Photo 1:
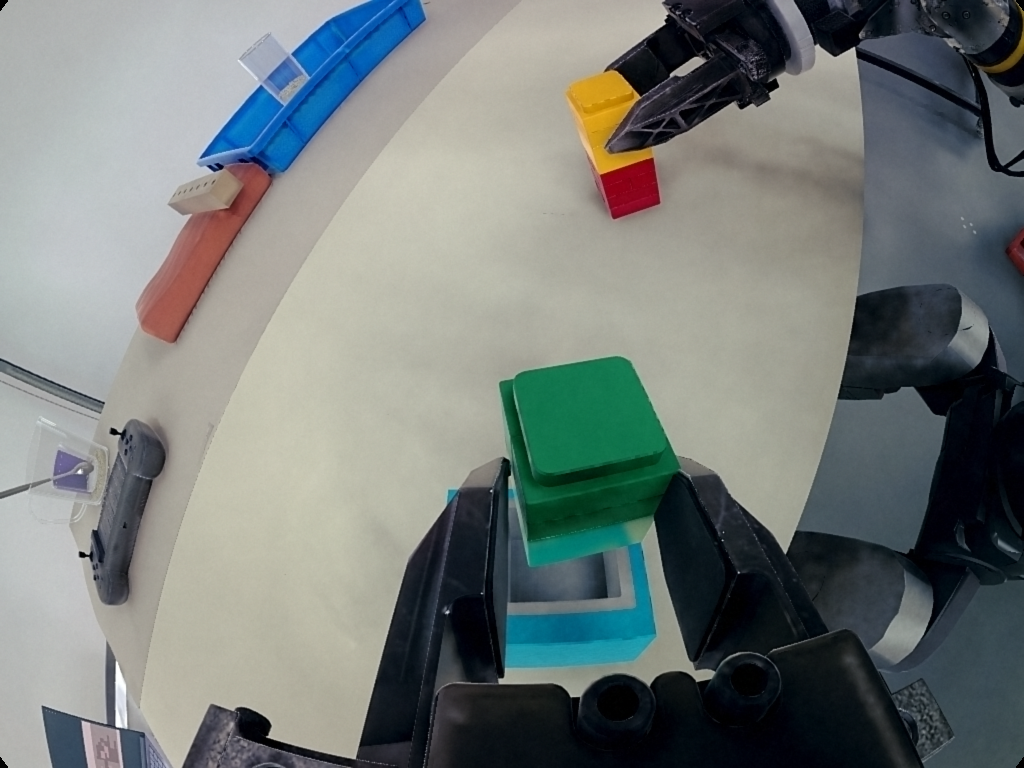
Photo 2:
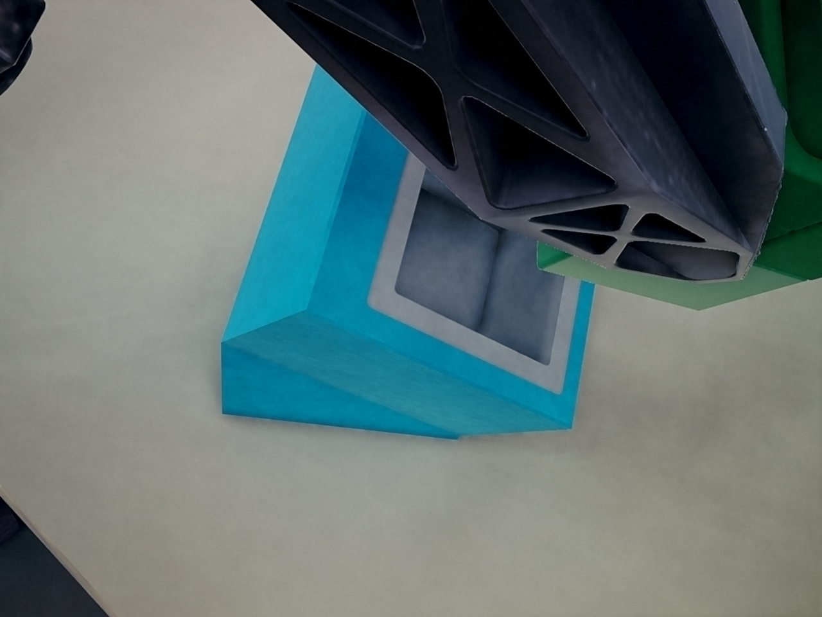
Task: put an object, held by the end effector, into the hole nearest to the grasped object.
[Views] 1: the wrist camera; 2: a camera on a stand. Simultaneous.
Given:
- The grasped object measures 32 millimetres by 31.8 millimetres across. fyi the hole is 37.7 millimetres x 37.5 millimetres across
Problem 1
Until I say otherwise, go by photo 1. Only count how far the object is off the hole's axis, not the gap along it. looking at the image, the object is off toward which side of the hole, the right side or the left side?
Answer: the right side
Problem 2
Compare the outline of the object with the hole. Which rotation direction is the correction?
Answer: Clockwise
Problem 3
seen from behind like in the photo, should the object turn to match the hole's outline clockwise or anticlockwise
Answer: clockwise
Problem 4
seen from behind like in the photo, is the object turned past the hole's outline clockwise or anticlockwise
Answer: anticlockwise
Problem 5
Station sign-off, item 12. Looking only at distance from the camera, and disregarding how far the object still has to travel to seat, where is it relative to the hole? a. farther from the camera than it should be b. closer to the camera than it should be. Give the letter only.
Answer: b
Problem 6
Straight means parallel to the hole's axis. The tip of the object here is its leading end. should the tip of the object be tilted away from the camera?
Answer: no
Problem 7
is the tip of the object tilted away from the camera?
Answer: yes
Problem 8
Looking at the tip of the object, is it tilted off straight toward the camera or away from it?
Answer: Away
